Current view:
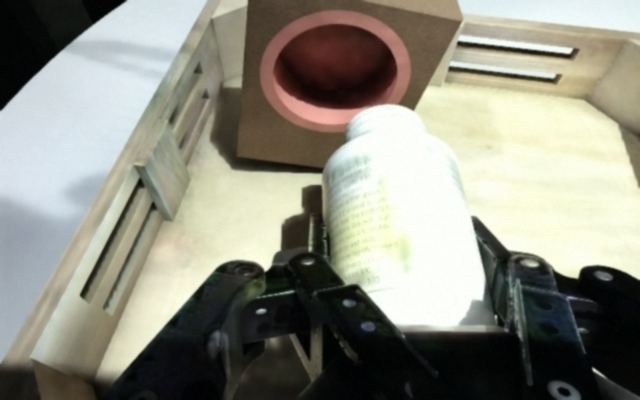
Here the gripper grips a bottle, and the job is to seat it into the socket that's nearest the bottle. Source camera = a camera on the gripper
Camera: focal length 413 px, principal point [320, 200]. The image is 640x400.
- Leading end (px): [383, 132]
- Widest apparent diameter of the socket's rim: 124 px
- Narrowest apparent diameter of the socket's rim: 100 px
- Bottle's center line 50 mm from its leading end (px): [395, 229]
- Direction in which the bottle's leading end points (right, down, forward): [0.00, -0.83, 0.56]
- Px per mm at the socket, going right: 2.2
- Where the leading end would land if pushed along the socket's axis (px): [379, 98]
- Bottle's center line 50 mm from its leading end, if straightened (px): [395, 228]
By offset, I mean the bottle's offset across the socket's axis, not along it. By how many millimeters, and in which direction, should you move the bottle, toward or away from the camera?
13.8 mm toward the camera
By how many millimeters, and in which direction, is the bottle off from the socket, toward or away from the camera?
13.8 mm away from the camera
